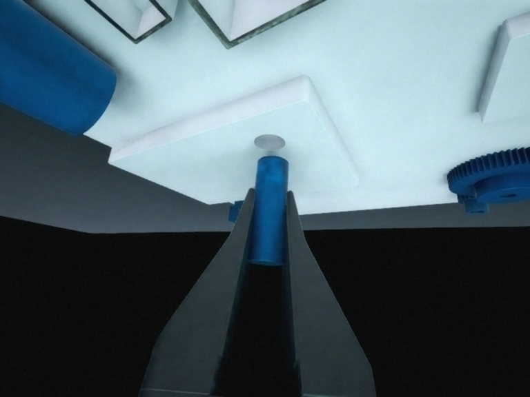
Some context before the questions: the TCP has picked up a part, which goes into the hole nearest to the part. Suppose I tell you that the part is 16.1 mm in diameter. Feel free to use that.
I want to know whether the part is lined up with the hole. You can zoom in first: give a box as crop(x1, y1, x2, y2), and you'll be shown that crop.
crop(170, 90, 370, 290)
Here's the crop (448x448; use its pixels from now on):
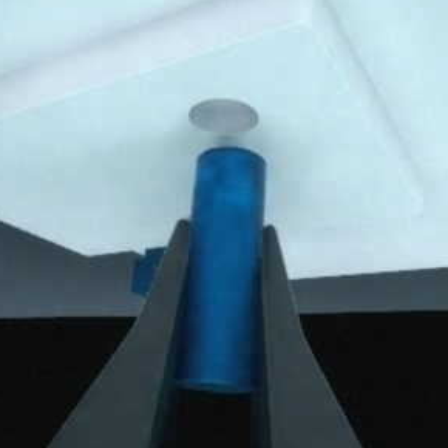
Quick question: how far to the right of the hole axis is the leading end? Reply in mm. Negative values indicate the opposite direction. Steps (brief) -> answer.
Leading end at x=231, y=163, hole at x=223, y=118
Gap along the axis ≈ 15.6 mm
Pushed straight in, it lands at x=235, y=102
Its miss has a component of 10.5 px right
Scale that way ≈ 4.16 px/mm
Offset = 10.5 / 4.16 = 2.5 mm
Answer: +2.5
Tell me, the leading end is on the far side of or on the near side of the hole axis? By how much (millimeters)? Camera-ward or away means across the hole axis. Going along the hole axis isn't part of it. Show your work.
Leading end at x=231, y=163, hole at x=223, y=118
Gap along the axis ≈ 15.6 mm
Pushed straight in, it lands at x=235, y=102
Its miss has a component of 16.0 px to the near side
Scale that way ≈ 2.2 px/mm
Offset = 16.0 / 2.2 = 7.3 mm
Answer: near side, 7.3 mm
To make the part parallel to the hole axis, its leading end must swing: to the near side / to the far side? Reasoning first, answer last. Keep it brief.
Leading end at x=231, y=163
30 mm back along its center line: x=222, y=291
If it were straight, that would be at x=223, y=292
The difference has a component of 1.6 px to the near side
At about 1.1 px/mm, that's 1.6 / 1.1 = 1.5 mm
Its rear end leans asin(1.5 / 30) = 3° that way, so its leading end points to the far side
Answer: near side
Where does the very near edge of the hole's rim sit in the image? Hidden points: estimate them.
x=224, y=99
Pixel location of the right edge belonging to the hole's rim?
x=258, y=120
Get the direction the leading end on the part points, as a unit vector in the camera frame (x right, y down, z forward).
[0.08, -0.93, 0.35]
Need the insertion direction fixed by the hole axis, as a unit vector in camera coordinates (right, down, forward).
[0.07, -0.95, 0.31]
